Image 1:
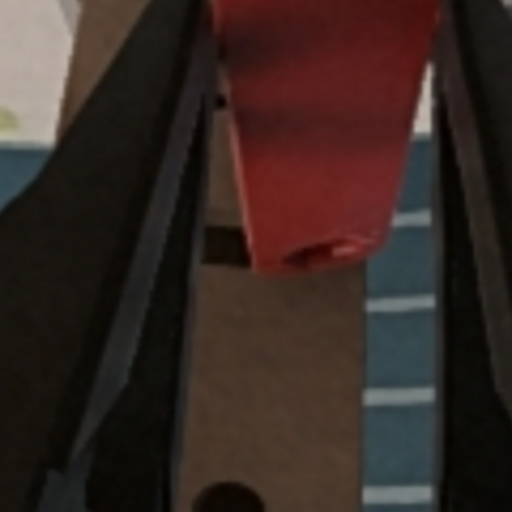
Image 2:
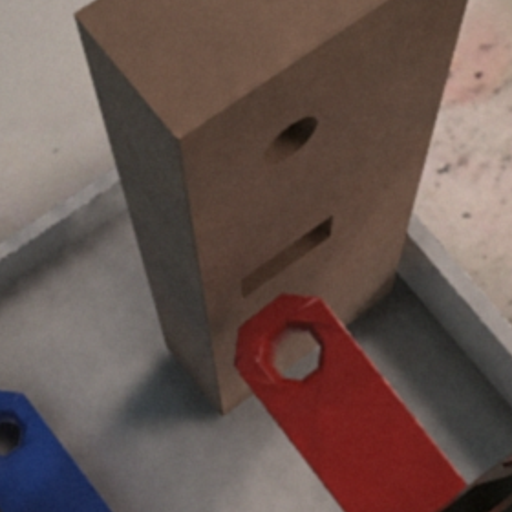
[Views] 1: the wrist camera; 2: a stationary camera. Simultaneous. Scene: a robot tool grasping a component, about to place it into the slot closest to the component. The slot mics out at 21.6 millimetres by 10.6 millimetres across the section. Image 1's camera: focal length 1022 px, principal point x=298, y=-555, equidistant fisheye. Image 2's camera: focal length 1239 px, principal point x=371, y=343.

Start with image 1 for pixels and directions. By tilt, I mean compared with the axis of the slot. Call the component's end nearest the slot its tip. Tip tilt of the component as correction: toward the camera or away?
As correction, the tip should be tilted 2° away from the camera.

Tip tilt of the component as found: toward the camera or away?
As found, the tip is tilted 2° toward the camera.

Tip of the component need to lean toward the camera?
No

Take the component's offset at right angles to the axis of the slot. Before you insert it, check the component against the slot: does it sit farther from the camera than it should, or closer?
Closer

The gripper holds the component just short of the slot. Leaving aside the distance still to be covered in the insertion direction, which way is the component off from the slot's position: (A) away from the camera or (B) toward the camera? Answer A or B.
B

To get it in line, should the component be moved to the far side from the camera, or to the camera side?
To the far side from the camera, 5 mm.

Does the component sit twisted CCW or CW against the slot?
It sits twisted 15° CCW.

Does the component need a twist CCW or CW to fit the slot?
It needs a 15° twist CW.

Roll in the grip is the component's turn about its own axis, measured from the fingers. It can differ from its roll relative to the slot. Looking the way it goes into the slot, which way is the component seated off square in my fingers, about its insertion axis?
Counterclockwise

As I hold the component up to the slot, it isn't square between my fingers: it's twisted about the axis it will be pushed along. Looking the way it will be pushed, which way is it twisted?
Counterclockwise

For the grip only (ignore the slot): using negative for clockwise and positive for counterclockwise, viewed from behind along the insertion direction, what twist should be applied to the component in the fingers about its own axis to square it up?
-15°

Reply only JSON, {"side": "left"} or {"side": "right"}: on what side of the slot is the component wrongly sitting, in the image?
{"side": "right"}

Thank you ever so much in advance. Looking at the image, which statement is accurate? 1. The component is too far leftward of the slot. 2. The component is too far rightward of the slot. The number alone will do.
2
